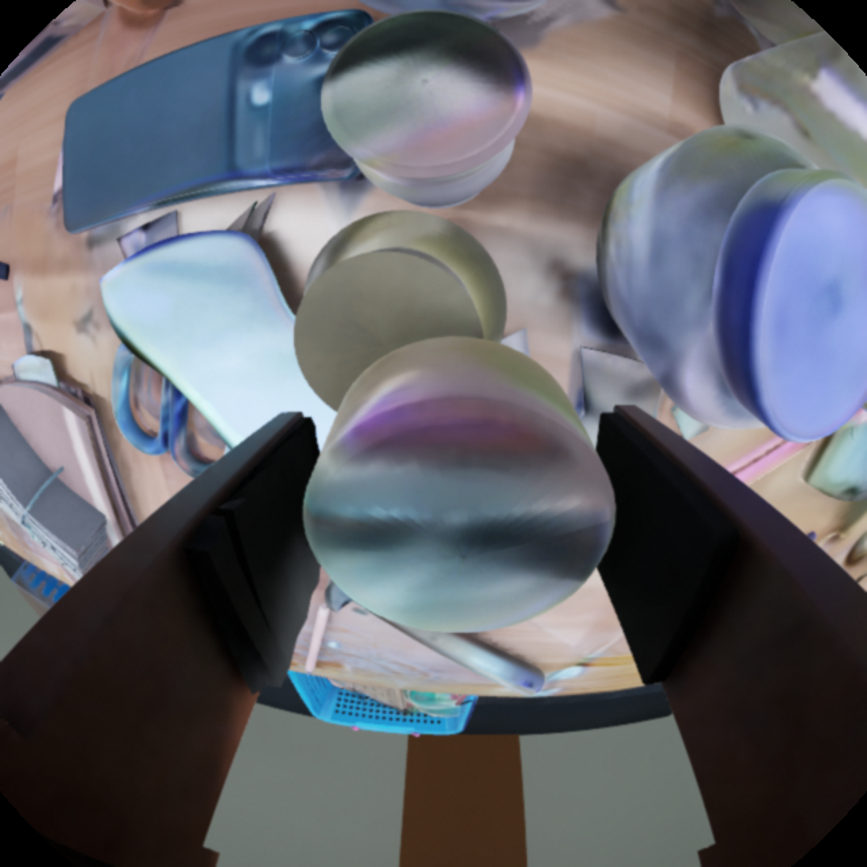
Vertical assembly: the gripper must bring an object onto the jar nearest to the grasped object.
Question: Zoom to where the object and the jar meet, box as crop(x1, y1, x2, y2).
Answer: crop(270, 180, 750, 660)
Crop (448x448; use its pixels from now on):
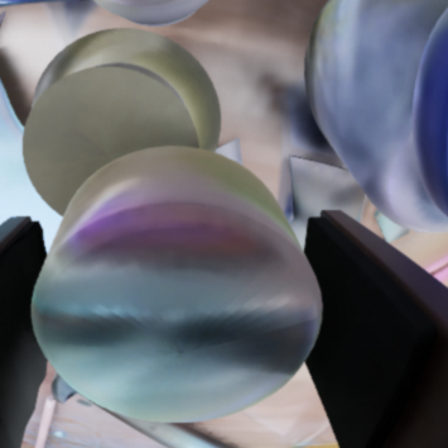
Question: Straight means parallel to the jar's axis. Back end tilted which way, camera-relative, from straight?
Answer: Away from the camera.
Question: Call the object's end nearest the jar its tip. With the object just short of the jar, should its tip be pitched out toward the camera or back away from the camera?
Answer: Back away from the camera
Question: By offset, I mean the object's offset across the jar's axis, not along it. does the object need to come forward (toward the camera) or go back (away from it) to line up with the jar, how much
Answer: forward, 16 mm
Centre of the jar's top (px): (108, 155)
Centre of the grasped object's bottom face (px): (175, 264)
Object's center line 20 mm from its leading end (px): (177, 340)
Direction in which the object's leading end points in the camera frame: [0.03, -0.53, 0.85]
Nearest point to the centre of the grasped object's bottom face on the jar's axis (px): (97, 177)
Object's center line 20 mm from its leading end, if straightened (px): (177, 337)
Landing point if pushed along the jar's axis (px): (173, 231)
